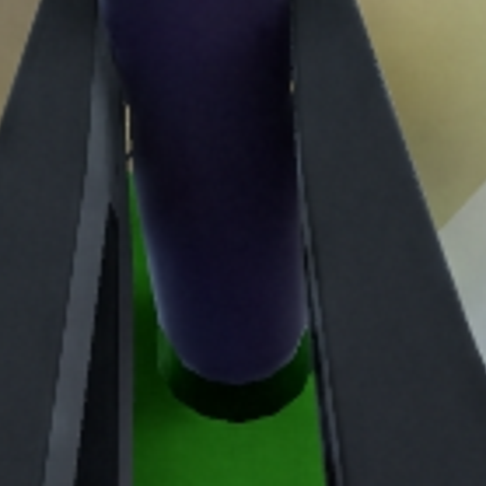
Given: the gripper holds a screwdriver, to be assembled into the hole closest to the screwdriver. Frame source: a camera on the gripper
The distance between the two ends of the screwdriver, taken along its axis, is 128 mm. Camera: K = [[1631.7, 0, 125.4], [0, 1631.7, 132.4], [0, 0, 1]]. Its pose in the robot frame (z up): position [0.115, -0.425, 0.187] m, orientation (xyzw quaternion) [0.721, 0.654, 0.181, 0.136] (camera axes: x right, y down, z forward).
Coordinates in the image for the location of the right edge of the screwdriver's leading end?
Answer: (305, 334)

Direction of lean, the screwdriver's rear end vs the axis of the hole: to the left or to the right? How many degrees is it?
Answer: left, 5°

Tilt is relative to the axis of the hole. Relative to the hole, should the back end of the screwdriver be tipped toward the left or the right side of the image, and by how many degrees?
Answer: Toward the right side, 5 degrees

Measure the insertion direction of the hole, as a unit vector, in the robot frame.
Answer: [0.87, 0.00, -0.49]

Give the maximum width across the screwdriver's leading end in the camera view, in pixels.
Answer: 135 px

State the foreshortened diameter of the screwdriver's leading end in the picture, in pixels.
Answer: 115 px

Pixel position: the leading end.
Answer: (236, 332)

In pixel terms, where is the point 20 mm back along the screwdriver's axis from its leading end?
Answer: (221, 195)

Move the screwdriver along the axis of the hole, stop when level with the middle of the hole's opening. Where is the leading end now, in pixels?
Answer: (235, 349)

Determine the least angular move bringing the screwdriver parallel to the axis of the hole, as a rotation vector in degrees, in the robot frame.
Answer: [-2, 5, -4]

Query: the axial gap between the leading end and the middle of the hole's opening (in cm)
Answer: 0.3 cm

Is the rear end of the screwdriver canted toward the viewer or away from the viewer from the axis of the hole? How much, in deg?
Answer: away, 4°

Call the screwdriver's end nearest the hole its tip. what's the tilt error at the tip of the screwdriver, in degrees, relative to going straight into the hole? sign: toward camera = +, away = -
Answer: +4°

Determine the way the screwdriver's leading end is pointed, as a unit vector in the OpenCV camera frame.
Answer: [0.11, 0.63, 0.77]

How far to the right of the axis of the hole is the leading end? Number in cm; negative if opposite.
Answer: 0.0

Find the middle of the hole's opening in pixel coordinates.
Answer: (235, 347)
